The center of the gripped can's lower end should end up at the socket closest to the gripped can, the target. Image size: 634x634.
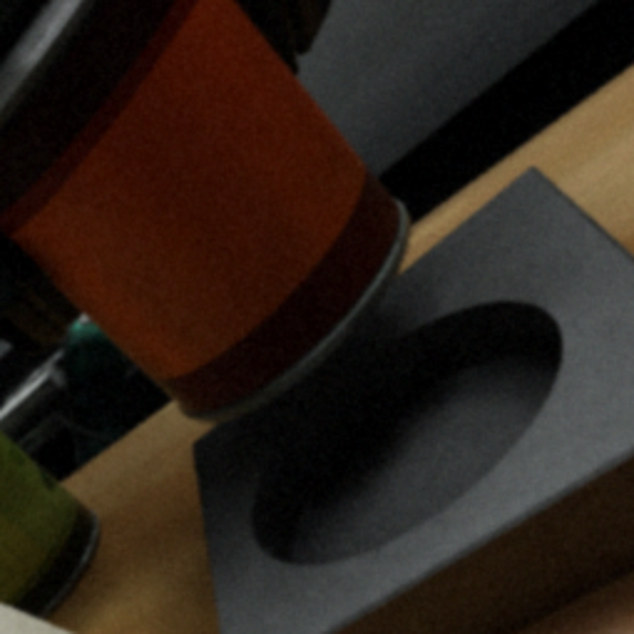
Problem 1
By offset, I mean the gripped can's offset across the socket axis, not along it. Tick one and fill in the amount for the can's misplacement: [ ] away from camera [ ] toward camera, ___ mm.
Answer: Away from camera, 30.5 mm

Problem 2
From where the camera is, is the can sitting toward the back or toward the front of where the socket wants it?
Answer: back

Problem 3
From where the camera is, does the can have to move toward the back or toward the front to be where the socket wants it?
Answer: front
